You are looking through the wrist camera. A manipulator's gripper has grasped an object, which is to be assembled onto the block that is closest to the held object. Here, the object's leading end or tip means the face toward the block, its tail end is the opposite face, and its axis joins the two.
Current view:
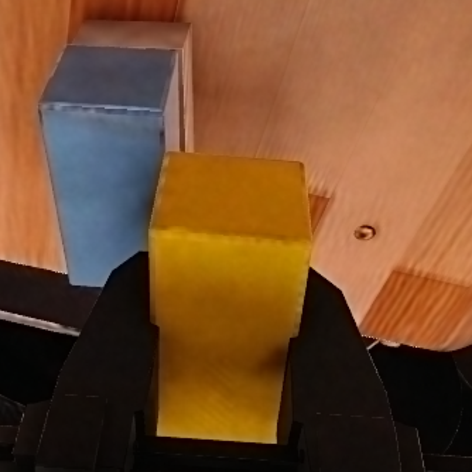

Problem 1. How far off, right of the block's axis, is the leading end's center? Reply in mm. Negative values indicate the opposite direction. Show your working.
Leading end at (227, 267), block at (110, 210)
Gap along the axis ≈ 16.3 mm
Pushed straight on, it lands at (230, 219)
Its miss has a component of 120.1 px right
Scale that way ≈ 4.02 px/mm
Offset = 120.1 / 4.02 = 29.9 mm
Answer: +29.9
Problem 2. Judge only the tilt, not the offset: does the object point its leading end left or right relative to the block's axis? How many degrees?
Right, 1 degree
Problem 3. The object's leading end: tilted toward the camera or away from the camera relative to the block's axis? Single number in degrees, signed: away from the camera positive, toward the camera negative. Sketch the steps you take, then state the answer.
If it were straight, the object would be seen about 46° from end-on
It's seen about 39° from end-on
Its tail end leans 46 - 39 = 7° toward the camera, so its leading end points away from the camera
Answer: +7
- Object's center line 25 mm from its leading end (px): (221, 345)
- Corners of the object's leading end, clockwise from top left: (164, 148), (305, 157), (277, 363), (164, 355)
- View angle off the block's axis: 43 degrees
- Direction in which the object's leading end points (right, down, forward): [0.06, -0.56, 0.82]
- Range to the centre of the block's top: 17.0 cm
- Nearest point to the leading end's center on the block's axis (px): (97, 256)
